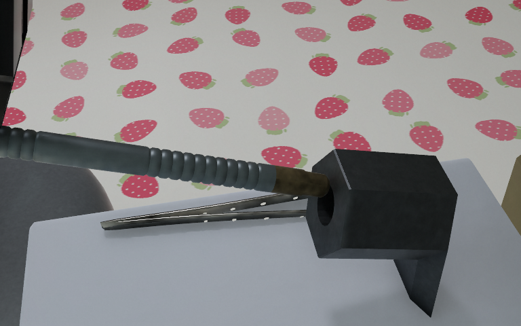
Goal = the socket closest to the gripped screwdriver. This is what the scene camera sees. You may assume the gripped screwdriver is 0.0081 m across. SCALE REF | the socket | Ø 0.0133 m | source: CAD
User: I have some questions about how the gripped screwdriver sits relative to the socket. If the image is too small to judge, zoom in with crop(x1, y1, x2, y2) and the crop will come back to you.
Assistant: crop(230, 140, 360, 270)
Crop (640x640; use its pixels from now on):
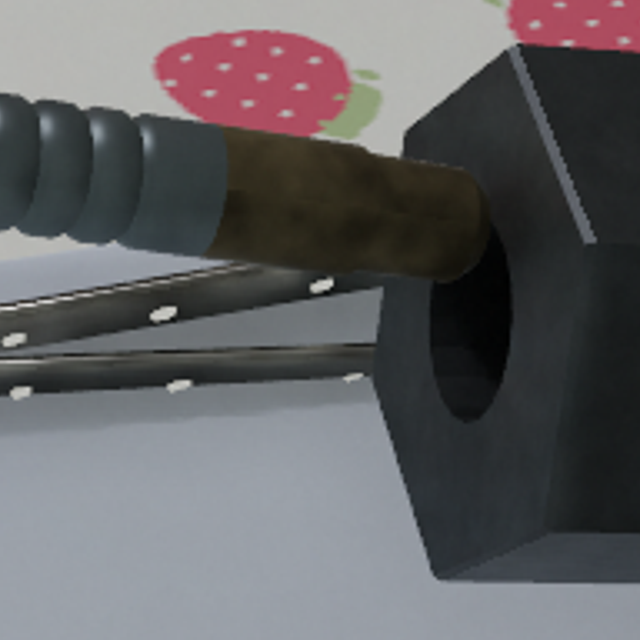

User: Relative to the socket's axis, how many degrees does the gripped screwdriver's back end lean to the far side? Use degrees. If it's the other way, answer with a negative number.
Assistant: -2

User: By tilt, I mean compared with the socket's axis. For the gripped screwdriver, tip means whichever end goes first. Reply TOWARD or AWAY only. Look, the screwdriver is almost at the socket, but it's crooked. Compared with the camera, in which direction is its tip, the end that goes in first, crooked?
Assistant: AWAY

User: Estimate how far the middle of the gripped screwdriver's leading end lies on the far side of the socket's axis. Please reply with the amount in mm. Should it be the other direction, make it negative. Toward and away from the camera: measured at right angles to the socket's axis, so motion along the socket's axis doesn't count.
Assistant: -3.3

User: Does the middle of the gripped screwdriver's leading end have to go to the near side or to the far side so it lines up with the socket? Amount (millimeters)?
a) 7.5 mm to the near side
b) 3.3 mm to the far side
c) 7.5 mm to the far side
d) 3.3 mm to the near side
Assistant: b

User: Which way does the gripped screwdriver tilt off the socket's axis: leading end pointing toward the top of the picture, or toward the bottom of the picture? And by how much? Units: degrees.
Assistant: 5° down

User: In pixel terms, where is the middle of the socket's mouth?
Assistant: (469, 316)

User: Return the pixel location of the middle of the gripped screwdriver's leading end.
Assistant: (472, 227)

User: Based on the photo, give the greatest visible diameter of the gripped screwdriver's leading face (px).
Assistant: 114

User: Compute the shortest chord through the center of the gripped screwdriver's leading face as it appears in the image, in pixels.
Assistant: 48

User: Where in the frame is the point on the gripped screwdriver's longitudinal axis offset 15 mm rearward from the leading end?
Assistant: (248, 196)

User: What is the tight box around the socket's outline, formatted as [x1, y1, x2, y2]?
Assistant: [429, 212, 512, 422]

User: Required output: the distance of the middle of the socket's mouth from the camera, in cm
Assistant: 19.5 cm

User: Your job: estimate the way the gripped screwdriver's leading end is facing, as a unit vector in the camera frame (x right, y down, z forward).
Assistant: [0.94, 0.14, 0.32]

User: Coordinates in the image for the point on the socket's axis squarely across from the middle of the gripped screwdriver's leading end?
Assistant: (448, 315)

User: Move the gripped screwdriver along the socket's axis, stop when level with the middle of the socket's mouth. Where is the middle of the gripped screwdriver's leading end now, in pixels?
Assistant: (493, 228)
